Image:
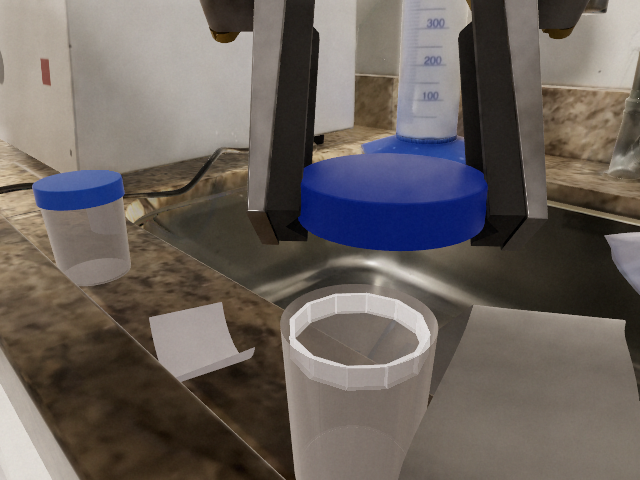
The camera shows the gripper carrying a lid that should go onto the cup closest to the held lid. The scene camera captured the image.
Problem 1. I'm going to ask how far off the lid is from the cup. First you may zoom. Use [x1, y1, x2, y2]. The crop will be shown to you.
[250, 0, 640, 390]
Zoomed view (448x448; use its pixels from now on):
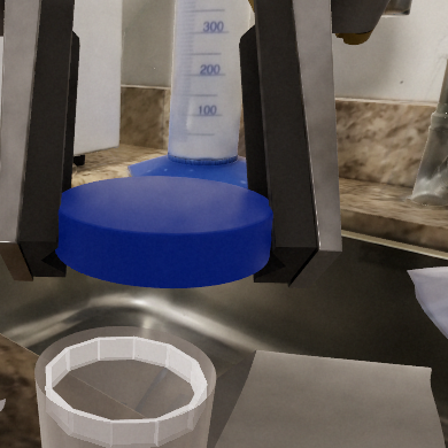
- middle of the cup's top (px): (124, 374)
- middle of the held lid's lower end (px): (159, 245)
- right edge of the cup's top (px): (206, 378)
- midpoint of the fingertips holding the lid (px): (161, 270)
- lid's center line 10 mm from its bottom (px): (161, 201)
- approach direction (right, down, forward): [0.01, 0.92, 0.38]
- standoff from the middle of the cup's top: 0.0344 m
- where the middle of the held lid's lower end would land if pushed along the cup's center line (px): (154, 380)
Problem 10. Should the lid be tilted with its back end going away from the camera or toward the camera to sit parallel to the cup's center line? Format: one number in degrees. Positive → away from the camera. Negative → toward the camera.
0
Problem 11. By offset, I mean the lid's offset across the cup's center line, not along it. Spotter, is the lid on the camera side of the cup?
Yes
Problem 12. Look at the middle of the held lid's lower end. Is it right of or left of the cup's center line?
right
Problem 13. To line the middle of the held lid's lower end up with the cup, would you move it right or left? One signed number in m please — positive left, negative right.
0.0072
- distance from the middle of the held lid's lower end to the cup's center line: 0.0075 m
